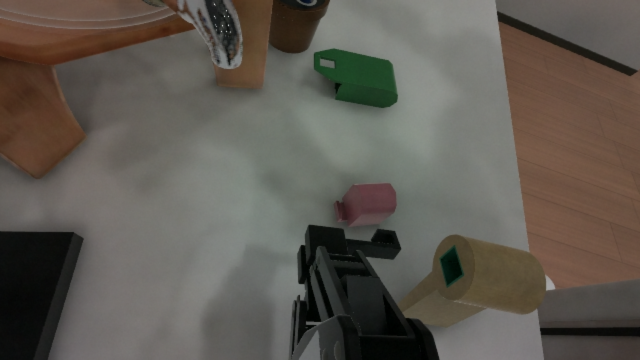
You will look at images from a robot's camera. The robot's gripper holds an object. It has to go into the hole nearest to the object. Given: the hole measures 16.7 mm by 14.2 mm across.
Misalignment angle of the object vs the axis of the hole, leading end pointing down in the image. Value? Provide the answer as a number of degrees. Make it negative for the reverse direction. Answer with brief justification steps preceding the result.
Leading end at [394, 245]
20 mm back along its center line: [360, 241]
If it were straight, that would be at [360, 237]
The difference has a component of 3.6 px down in the image
At about 1.89 px/mm, that's 3.6 / 1.89 = 1.9 mm
Its tail end leans asin(1.9 / 20) = 5° that way, so its leading end points up in the image
Answer: -5
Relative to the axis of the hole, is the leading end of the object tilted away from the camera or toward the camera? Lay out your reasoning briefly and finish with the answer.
If it were straight, the object would be seen about 65° from end-on
It's seen about 61° from end-on
Its tail end leans 65 - 61 = 4° toward the camera, so its leading end points away from the camera
Answer: Away
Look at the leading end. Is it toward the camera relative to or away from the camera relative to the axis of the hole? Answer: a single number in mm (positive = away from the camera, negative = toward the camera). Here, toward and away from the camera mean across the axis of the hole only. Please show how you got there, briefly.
Leading end at [394, 245], hole at [450, 266]
Gap along the axis ≈ 37.0 mm
Pushed straight in, it lands at [454, 258]
Its miss has a component of 2.5 px toward the camera
Scale that way ≈ 1.13 px/mm
Offset = 2.5 / 1.13 = 2.2 mm
Answer: -2.2
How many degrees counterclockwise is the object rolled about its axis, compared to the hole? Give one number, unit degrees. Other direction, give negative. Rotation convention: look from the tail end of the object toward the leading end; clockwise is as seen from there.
+6
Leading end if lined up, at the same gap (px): [391, 253]
